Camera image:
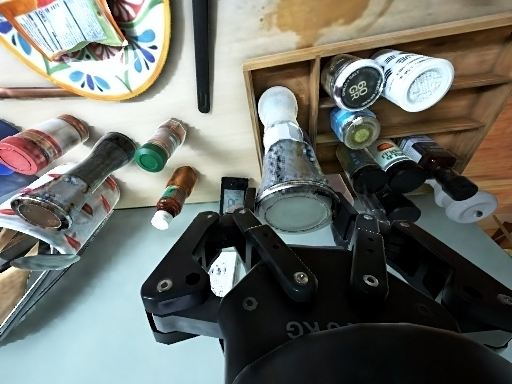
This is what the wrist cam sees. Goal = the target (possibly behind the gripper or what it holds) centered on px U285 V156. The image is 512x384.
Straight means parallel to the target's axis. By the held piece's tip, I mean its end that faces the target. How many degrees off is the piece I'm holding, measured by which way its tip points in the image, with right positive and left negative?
2°
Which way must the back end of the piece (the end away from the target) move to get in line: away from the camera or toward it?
Toward it
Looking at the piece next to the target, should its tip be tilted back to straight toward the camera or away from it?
Its tip should be tilted back away from the camera.
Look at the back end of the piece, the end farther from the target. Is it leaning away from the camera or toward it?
Away
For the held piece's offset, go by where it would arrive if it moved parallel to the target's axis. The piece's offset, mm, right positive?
3.1 mm
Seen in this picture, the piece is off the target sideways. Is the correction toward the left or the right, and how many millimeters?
Toward the left, 3.1 mm
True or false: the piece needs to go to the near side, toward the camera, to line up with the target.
False
